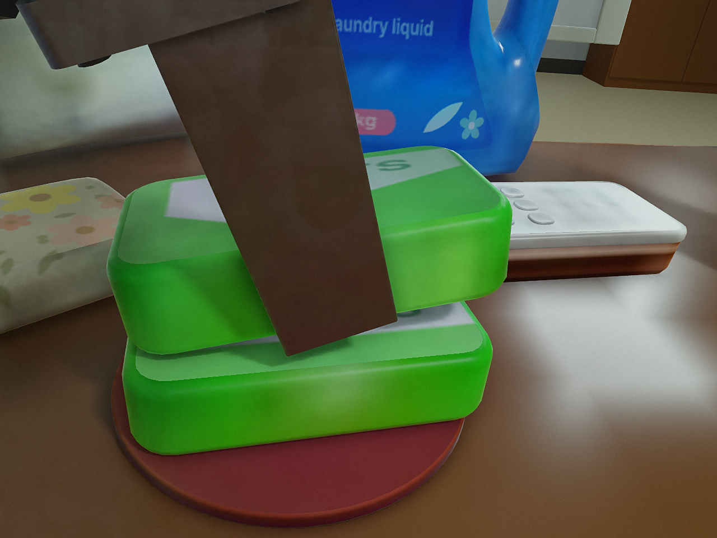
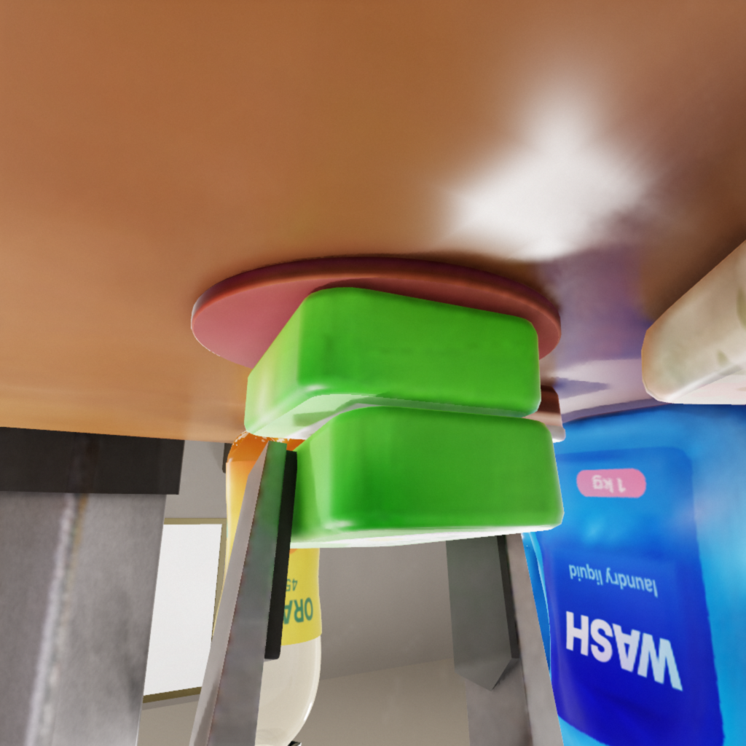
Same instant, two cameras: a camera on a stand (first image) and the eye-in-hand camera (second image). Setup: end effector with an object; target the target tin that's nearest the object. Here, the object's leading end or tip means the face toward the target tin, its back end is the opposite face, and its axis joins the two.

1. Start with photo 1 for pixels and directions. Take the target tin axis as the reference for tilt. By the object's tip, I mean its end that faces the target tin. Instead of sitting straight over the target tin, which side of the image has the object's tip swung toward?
Right

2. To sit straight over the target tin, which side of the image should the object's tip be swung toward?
Left

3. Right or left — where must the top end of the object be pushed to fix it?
It must be pushed to the right.

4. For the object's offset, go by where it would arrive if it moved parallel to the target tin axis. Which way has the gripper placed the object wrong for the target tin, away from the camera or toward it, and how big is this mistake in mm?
Away from the camera, 5.2 mm.

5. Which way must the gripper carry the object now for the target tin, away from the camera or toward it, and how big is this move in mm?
Toward the camera, 5.2 mm.

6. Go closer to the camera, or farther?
Closer.

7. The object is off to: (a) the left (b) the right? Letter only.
b
